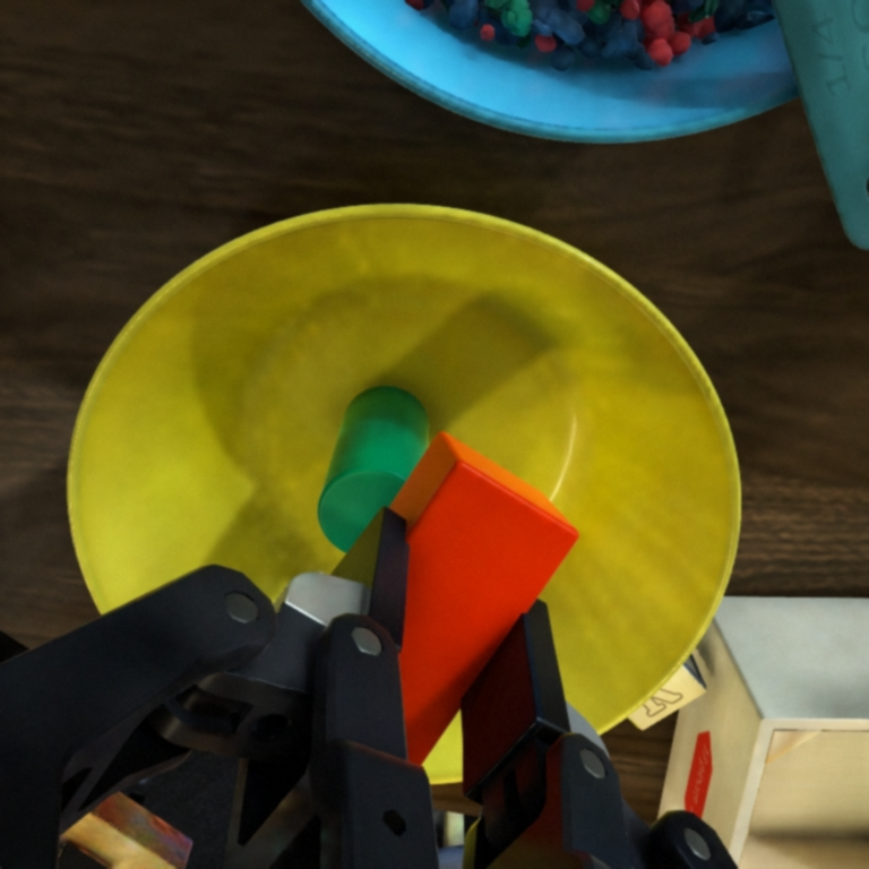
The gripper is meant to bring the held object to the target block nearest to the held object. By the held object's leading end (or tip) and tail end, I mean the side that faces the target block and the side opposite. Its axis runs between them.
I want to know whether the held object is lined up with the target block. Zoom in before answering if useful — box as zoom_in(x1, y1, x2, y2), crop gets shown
zoom_in(270, 340, 620, 690)
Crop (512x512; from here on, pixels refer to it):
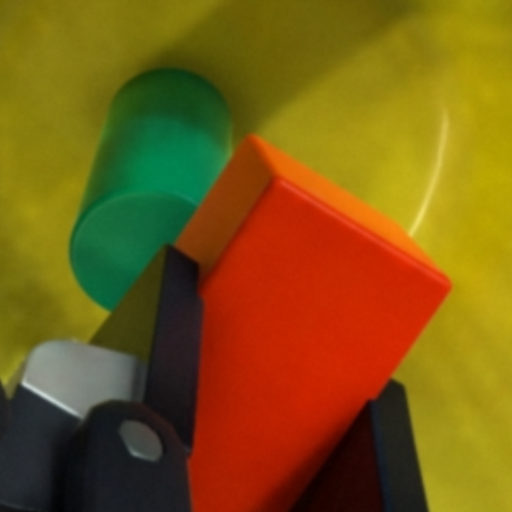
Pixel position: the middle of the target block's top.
[147, 258]
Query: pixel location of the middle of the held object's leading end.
[219, 334]
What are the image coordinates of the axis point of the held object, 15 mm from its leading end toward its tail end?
[230, 374]
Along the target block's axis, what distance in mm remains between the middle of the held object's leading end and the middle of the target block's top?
26.4 mm
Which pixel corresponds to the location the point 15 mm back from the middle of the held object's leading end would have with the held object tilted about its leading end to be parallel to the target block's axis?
[216, 395]
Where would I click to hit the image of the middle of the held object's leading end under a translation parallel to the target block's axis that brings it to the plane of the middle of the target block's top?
[223, 248]
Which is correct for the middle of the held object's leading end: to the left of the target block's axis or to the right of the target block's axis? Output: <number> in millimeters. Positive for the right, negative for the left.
+13.2
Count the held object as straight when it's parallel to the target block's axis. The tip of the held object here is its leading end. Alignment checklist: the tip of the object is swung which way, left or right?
left
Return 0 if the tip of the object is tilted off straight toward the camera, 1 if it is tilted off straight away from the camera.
1
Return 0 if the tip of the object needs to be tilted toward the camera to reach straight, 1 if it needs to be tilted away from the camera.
0
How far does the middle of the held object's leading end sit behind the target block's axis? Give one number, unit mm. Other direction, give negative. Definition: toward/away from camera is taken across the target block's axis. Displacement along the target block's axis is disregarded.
-3.5
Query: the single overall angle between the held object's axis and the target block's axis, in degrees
14.7
